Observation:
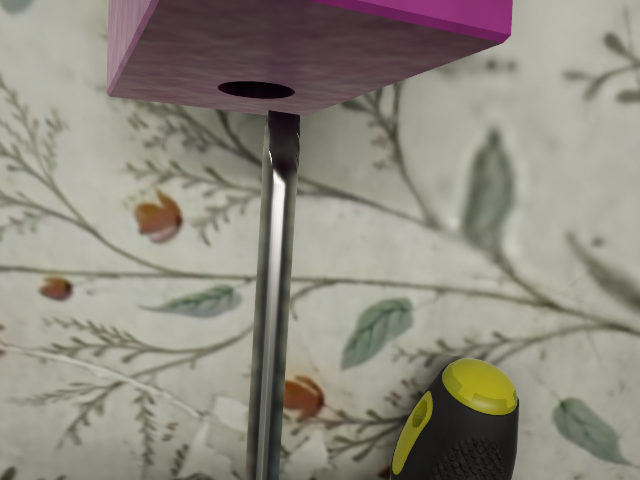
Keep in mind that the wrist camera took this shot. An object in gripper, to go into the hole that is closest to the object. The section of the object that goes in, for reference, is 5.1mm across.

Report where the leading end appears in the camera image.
(283, 112)

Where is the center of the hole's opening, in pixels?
(256, 90)

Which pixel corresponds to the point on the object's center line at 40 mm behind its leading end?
(266, 401)

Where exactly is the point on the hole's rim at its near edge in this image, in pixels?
(255, 81)

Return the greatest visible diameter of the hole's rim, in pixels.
77 px

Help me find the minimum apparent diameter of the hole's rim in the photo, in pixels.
17 px

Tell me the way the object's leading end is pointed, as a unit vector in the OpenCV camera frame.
[0.06, -1.00, -0.02]

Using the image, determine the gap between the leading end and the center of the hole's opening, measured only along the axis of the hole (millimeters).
3 mm

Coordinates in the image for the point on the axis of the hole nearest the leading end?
(255, 110)

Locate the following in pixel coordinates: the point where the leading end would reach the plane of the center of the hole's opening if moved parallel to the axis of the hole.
(284, 92)

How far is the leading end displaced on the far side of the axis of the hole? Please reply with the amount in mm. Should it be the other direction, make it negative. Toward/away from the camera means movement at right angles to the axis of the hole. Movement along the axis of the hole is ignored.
0

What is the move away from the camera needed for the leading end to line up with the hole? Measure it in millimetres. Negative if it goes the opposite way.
0

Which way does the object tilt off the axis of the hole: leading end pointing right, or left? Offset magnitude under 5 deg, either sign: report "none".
none

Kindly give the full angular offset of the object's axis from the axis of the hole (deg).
2 deg
